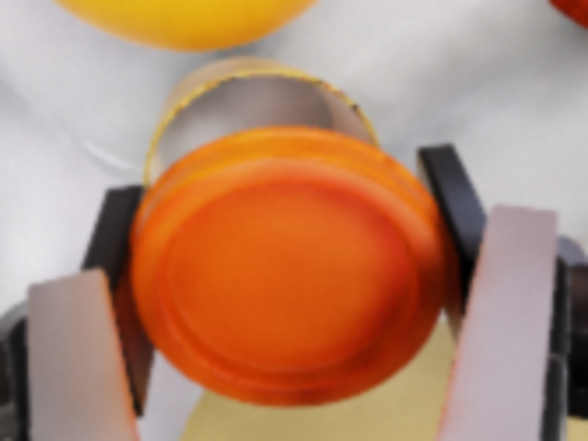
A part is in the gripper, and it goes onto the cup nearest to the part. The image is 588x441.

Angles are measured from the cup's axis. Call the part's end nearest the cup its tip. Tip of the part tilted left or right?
Right
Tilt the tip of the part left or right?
Left
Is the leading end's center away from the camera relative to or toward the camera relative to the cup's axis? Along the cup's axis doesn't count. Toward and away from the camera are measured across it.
away
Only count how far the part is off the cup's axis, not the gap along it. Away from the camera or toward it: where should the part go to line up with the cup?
Toward it
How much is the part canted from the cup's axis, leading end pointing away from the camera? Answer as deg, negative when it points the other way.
-1.9
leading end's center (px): (290, 263)
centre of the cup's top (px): (267, 181)
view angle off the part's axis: 33.4°
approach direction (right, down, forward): [-0.19, -0.35, 0.92]
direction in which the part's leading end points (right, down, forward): [-0.03, -0.44, 0.90]
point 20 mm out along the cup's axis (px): (284, 227)
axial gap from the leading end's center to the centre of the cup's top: 24.2 mm
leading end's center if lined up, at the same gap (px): (288, 238)
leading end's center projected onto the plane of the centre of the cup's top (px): (269, 203)
